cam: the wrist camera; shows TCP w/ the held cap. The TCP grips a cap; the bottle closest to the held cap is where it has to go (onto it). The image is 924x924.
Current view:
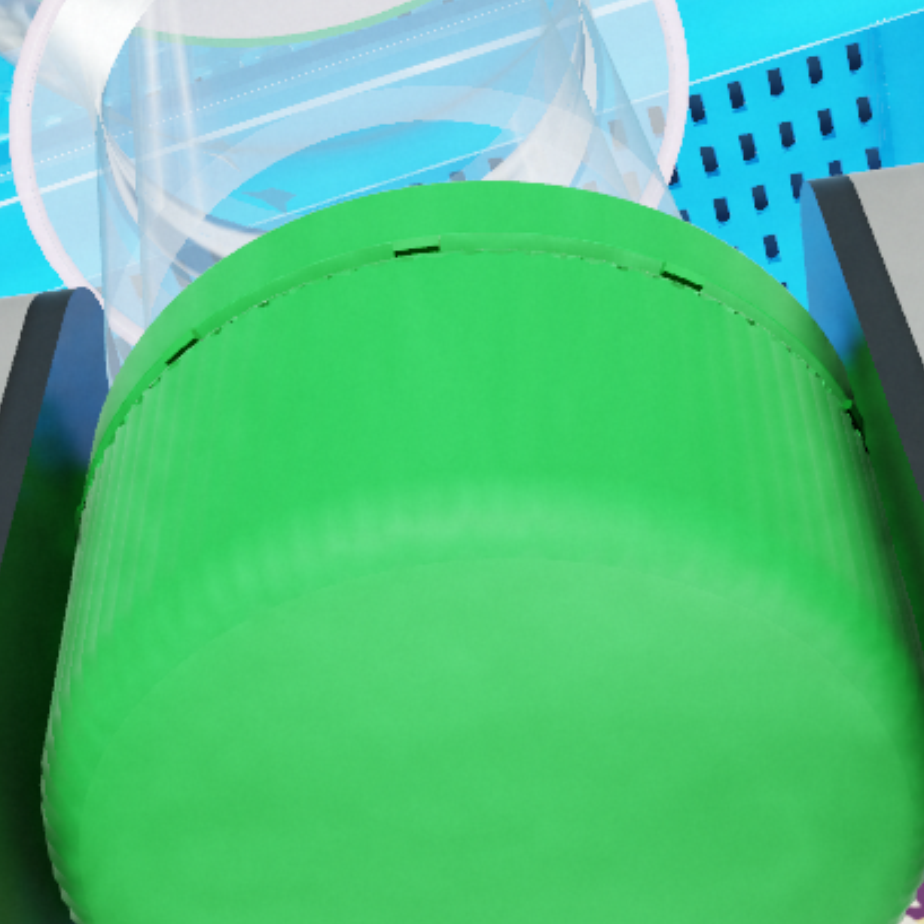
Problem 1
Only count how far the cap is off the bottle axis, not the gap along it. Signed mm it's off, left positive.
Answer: -1.2 mm

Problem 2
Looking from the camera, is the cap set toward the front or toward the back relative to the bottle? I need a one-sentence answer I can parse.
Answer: It is set toward the back.

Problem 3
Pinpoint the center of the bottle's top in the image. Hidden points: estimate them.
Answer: (409, 341)

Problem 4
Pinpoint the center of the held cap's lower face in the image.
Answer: (480, 498)

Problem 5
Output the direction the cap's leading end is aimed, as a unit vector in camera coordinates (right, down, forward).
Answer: [-0.02, -0.49, 0.87]

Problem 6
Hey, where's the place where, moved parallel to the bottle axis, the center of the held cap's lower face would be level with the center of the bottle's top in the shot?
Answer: (452, 393)

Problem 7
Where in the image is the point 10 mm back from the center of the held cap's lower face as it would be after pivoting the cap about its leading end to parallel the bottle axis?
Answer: (531, 693)
